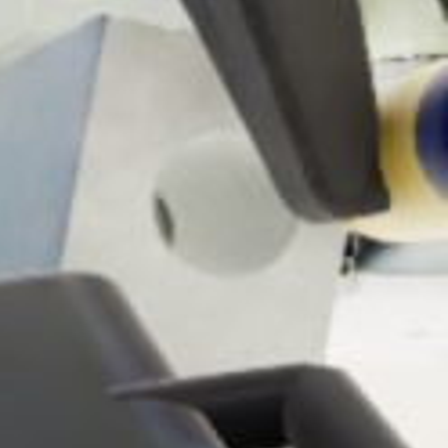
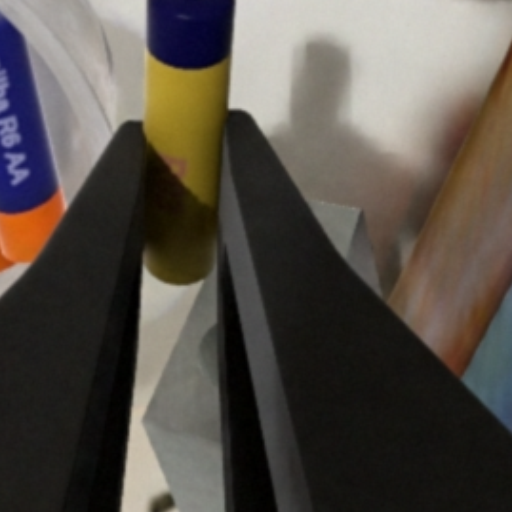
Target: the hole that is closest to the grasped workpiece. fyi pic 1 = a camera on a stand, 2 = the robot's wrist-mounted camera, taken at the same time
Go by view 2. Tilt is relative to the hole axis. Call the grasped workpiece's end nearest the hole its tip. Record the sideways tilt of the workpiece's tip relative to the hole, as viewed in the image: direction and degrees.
Left, 15°
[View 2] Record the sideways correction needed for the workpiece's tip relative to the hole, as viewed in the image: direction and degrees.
Right, 15°
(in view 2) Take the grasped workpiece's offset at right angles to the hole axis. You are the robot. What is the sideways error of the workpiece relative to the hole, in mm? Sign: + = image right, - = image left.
-3.0 mm
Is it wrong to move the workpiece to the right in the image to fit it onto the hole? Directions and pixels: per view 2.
No
